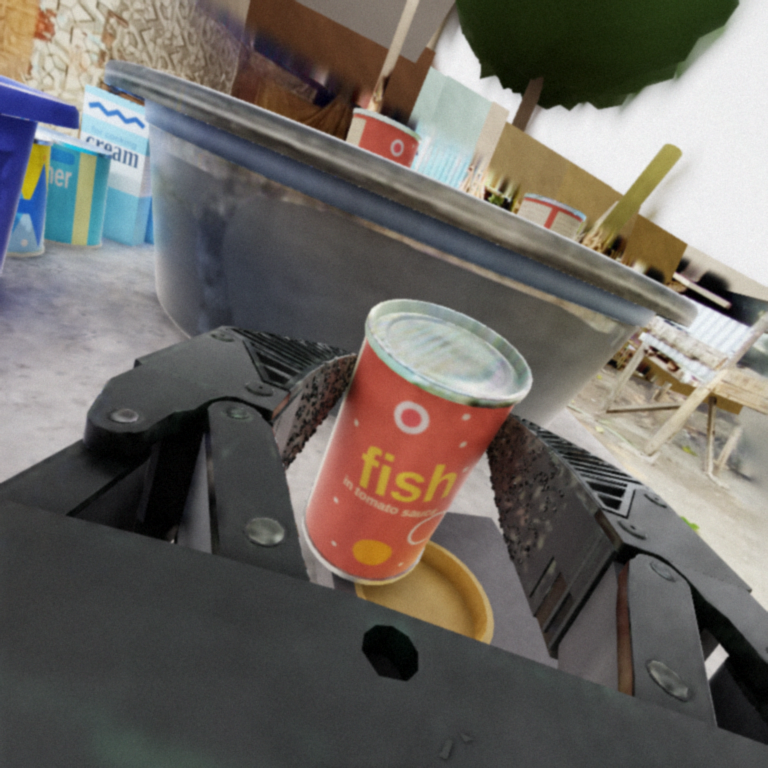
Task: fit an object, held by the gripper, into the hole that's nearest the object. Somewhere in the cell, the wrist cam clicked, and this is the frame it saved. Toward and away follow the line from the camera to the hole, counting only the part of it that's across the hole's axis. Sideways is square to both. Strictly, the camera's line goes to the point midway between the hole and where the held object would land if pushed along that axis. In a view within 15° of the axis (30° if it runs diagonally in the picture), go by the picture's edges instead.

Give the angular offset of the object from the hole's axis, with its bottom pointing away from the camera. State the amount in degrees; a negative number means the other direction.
11.8
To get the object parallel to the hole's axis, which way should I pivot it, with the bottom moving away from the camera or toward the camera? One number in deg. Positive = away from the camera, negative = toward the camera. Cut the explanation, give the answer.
-11.8
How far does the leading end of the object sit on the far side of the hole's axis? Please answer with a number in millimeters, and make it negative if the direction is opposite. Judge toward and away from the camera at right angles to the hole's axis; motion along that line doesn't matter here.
6.5
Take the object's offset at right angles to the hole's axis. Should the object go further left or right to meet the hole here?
right
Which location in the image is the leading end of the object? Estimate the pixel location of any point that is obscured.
(364, 524)
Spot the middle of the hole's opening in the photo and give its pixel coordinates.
(424, 589)
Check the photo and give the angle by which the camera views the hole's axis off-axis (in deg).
48.6°
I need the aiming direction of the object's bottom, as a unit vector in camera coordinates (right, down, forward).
[-0.31, 0.78, 0.54]
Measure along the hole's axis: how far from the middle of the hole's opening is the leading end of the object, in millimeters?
6.8 mm
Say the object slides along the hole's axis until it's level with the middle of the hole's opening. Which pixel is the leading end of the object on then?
(358, 536)
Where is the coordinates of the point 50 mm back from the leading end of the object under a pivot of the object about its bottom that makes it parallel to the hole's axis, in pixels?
(411, 421)
